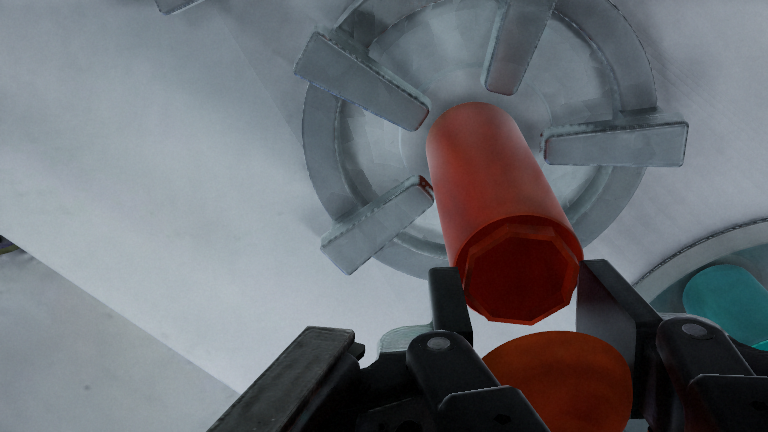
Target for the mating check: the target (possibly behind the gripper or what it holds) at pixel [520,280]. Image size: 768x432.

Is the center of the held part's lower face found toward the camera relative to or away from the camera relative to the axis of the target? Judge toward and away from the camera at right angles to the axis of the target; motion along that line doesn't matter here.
away
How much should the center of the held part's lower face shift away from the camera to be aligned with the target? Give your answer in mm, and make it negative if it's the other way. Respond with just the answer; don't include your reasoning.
-4.4
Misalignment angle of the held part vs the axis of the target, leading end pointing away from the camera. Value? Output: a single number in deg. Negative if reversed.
-4
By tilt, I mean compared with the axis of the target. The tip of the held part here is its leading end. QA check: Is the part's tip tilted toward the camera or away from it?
The tip is tilted 4° toward the camera.
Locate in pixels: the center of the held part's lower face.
(545, 391)
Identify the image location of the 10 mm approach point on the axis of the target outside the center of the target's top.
(526, 304)
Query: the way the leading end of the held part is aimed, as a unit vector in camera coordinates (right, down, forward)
[0.00, -0.53, 0.85]
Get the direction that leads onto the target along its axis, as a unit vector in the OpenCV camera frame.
[0.05, -0.48, 0.87]
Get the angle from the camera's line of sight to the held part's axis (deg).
48°
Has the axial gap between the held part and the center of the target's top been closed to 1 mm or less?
no
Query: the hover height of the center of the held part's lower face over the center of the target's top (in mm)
34.6 mm
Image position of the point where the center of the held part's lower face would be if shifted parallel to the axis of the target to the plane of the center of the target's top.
(522, 294)
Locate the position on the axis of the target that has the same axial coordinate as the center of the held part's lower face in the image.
(543, 376)
